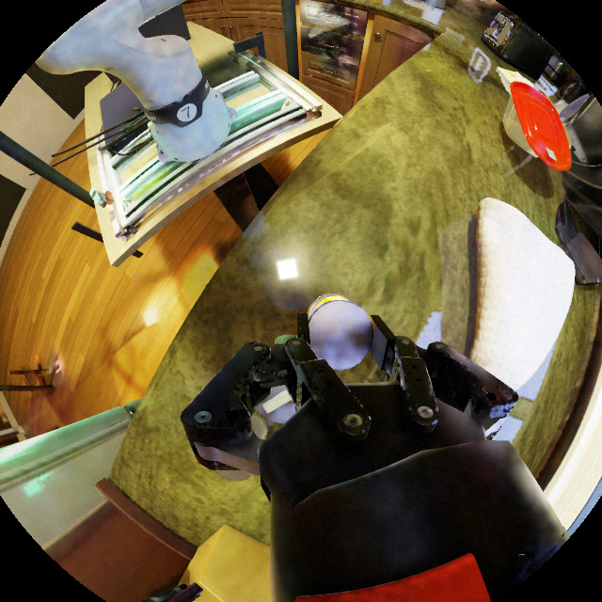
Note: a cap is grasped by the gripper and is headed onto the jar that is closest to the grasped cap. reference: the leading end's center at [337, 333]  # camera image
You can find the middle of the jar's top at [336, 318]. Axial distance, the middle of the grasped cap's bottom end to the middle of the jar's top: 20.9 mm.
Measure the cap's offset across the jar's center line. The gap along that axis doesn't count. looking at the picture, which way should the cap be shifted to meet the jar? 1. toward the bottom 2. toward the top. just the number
2
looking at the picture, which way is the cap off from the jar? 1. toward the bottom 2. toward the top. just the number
1
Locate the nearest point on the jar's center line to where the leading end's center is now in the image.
[339, 317]
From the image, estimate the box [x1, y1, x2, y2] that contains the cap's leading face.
[304, 300, 368, 366]
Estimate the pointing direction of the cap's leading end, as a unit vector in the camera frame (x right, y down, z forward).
[0.02, 0.09, 1.00]
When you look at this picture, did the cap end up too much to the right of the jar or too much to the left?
left
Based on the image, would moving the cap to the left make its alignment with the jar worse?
Yes
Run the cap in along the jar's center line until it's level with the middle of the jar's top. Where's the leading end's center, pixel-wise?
[333, 332]
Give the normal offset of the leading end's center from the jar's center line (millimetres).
11.5
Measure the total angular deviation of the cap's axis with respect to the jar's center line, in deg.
1
